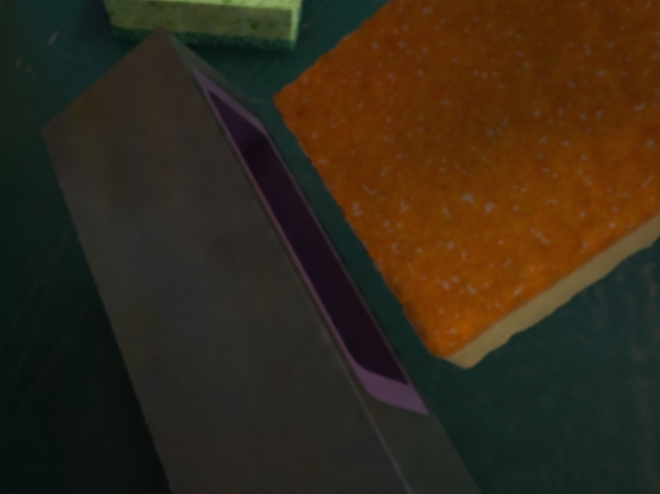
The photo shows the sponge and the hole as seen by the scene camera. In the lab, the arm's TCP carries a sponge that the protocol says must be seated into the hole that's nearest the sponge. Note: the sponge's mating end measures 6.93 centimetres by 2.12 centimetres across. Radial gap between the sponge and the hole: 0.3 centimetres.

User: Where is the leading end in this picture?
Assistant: [359, 229]
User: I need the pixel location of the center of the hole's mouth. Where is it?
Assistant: [302, 229]
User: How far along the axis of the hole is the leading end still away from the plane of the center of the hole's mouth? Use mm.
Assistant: 10.3 mm
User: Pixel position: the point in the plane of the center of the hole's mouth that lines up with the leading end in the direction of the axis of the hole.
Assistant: [320, 257]
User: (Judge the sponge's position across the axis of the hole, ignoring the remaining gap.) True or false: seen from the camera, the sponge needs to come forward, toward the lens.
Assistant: False
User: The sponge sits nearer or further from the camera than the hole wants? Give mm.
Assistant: Nearer, 2.5 mm.
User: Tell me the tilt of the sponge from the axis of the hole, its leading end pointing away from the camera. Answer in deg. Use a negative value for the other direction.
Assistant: -1
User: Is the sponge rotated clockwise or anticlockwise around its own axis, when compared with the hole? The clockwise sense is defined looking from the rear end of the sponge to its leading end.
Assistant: anticlockwise
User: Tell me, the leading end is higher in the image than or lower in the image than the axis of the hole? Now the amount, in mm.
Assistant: lower, 7.1 mm
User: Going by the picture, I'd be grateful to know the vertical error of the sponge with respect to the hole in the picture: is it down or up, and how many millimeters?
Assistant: Down, 7.1 mm
